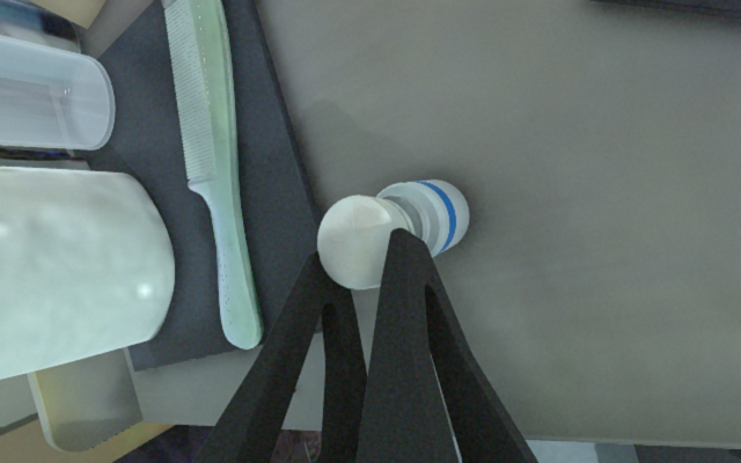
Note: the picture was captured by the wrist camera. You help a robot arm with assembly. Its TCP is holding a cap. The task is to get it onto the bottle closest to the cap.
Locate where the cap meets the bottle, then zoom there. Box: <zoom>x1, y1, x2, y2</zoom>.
<zoom>310, 160, 460, 310</zoom>
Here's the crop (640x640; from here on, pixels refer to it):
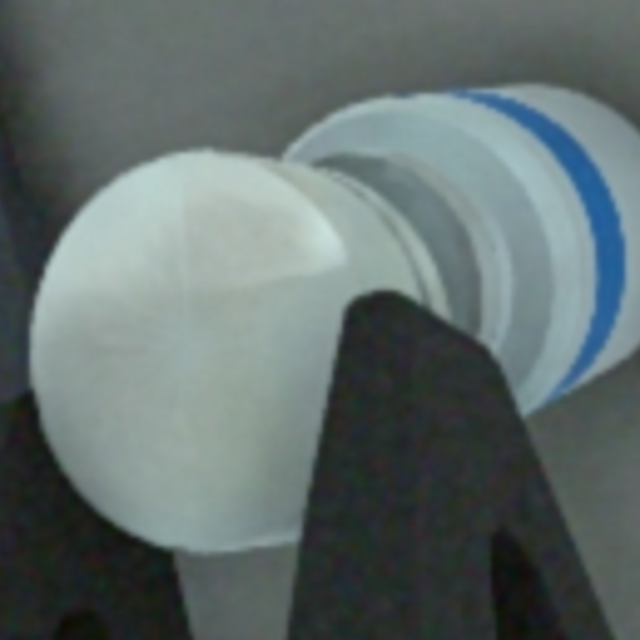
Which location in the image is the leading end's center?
(276, 352)
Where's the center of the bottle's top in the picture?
(353, 291)
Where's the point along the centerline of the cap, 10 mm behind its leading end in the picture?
(203, 351)
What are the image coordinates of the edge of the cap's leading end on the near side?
(447, 302)
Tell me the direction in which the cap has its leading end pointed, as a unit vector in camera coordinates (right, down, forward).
[0.50, 0.03, 0.87]
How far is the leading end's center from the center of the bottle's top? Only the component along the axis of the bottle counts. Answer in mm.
8.6 mm
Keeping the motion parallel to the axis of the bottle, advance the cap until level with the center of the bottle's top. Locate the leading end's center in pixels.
(332, 333)
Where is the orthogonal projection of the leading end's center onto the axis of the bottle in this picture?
(298, 307)
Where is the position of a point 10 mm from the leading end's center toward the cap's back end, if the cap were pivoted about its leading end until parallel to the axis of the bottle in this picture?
(202, 376)
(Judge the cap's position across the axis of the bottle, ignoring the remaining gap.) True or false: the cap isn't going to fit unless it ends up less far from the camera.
True
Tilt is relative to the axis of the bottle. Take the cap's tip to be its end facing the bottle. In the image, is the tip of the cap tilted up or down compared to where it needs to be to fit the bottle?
down
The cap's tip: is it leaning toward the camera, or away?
away
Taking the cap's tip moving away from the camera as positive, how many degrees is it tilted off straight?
3°
